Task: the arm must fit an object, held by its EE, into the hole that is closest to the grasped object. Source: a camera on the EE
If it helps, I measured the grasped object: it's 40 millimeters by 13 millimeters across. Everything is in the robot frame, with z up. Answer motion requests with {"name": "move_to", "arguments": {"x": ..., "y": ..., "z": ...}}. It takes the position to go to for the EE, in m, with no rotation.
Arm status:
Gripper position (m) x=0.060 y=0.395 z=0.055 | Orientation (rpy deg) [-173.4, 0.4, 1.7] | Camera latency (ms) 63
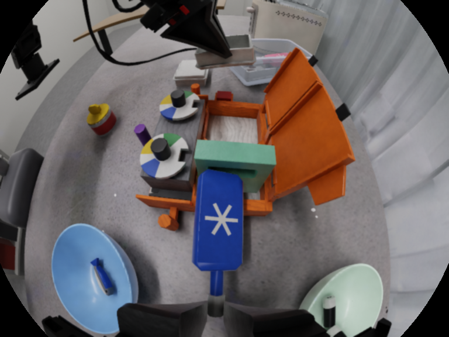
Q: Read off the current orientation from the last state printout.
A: [-173.4, 0.4, 1.7]
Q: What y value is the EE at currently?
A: 0.395
